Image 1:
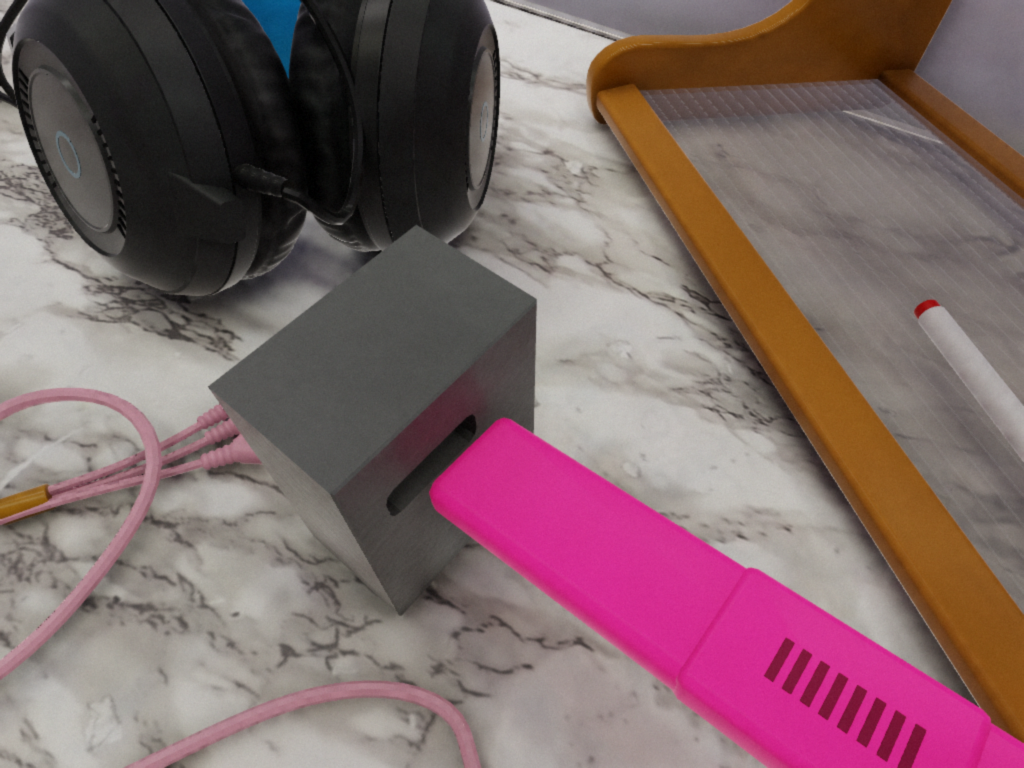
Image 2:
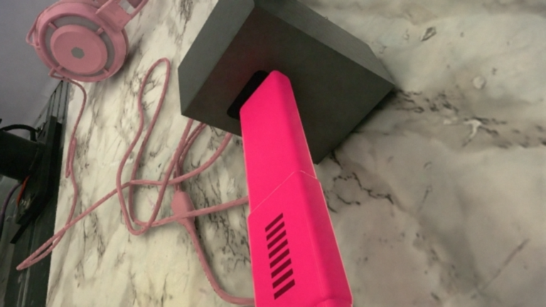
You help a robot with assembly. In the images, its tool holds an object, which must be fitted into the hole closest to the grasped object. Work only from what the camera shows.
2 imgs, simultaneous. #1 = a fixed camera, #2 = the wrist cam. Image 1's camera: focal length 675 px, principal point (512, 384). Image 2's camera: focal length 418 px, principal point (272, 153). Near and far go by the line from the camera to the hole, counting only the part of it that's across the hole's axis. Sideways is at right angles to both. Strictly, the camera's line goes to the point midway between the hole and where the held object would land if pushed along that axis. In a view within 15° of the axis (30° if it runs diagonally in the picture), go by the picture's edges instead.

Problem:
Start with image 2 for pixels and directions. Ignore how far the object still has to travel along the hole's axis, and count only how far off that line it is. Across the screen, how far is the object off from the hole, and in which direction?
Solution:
5.5 mm to the right

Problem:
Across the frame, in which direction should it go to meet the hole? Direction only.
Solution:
left

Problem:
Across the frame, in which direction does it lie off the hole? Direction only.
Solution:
right

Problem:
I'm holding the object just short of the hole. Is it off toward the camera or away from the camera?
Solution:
It's off toward the camera.

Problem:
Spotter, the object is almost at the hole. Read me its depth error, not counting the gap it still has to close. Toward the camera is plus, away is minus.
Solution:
+3.0 mm

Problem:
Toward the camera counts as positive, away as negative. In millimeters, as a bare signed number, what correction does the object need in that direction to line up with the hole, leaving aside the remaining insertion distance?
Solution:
-3.0

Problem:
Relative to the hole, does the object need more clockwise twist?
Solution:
No.

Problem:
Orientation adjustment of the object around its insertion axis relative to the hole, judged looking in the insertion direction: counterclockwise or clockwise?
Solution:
counterclockwise

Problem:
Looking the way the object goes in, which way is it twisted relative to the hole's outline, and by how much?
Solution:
Clockwise, 4°

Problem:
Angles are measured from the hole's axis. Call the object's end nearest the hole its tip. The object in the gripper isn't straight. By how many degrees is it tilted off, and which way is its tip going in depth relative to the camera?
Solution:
5°, tip away from the camera

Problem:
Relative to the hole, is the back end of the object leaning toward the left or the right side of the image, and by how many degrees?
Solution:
Toward the left side, 4 degrees

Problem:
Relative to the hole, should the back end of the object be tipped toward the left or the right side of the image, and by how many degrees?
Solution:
Toward the right side, 4 degrees
